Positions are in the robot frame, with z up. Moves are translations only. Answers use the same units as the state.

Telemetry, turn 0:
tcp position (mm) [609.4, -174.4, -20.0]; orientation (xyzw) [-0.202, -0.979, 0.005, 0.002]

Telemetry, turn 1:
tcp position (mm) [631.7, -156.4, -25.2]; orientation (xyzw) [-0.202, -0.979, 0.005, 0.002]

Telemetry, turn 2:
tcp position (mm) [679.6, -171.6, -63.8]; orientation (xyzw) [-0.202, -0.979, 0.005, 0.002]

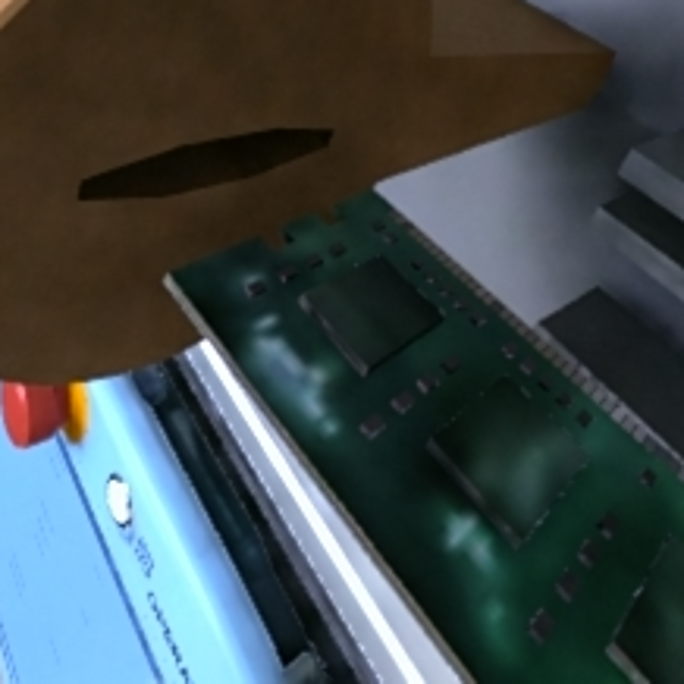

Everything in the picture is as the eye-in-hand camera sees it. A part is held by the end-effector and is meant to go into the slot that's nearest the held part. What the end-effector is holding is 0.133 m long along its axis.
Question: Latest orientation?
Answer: [-0.202, -0.979, 0.005, 0.002]
